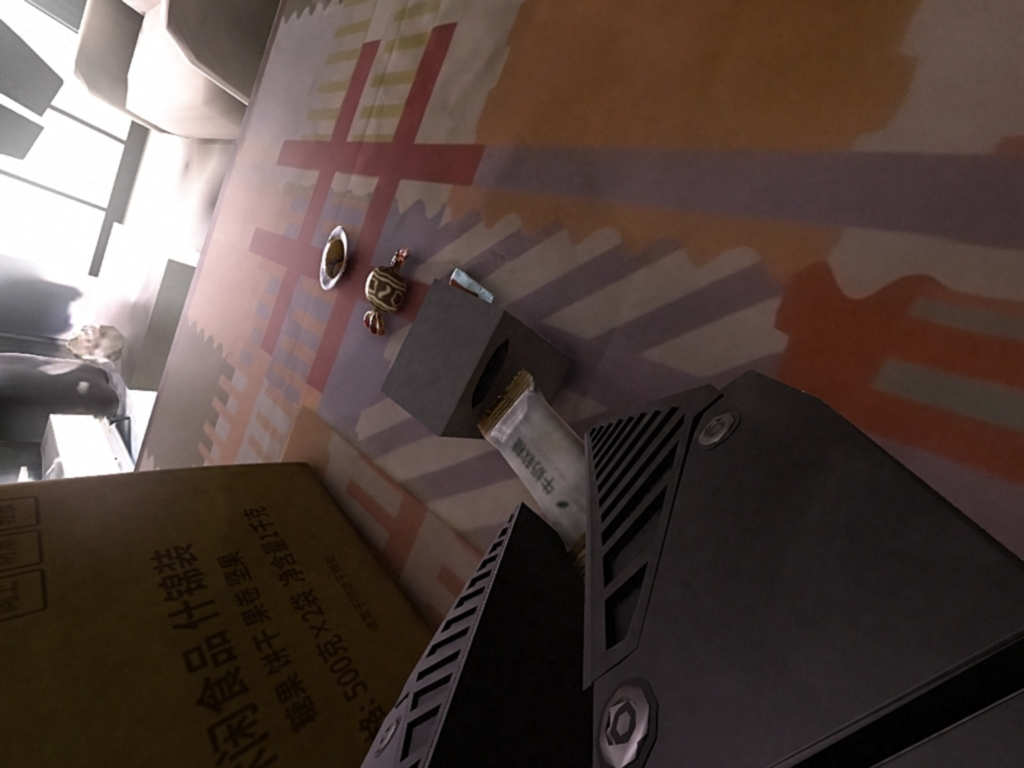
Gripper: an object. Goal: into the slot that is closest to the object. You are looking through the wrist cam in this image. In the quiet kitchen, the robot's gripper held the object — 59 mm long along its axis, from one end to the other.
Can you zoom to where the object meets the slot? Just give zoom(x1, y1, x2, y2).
zoom(430, 290, 680, 540)
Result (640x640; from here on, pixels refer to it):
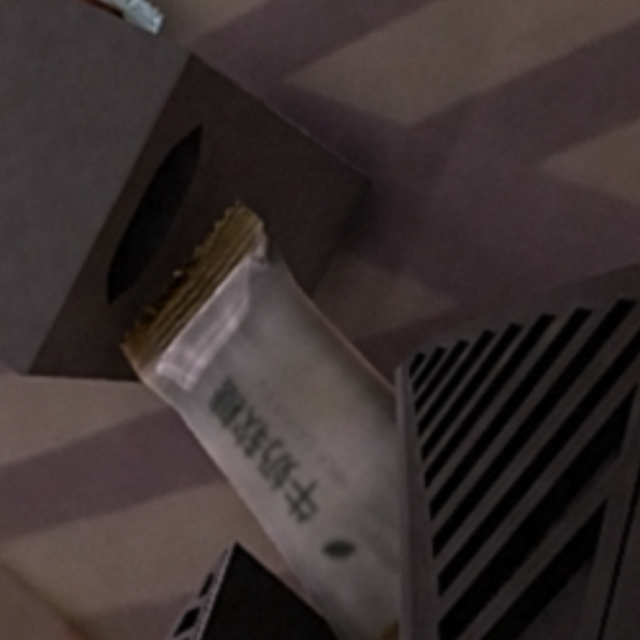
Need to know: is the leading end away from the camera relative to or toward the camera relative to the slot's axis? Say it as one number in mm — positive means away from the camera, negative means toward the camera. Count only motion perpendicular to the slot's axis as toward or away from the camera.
4.7
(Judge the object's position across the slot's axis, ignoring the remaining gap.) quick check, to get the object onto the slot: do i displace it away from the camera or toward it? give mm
toward the camera, 4.7 mm
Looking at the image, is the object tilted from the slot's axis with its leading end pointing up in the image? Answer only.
Yes
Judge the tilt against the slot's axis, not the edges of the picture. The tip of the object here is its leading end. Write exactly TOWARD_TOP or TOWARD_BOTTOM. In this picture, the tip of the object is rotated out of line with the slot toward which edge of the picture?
TOWARD_TOP
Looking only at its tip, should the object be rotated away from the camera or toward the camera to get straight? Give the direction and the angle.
Toward the camera, 5°
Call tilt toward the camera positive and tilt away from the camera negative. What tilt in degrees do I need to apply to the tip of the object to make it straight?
+5°
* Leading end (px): (176, 272)
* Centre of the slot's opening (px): (155, 215)
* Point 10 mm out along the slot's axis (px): (214, 250)
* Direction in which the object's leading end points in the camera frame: [-0.55, -0.62, 0.56]
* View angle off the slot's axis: 56°
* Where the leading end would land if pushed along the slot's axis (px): (153, 257)
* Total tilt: 16°
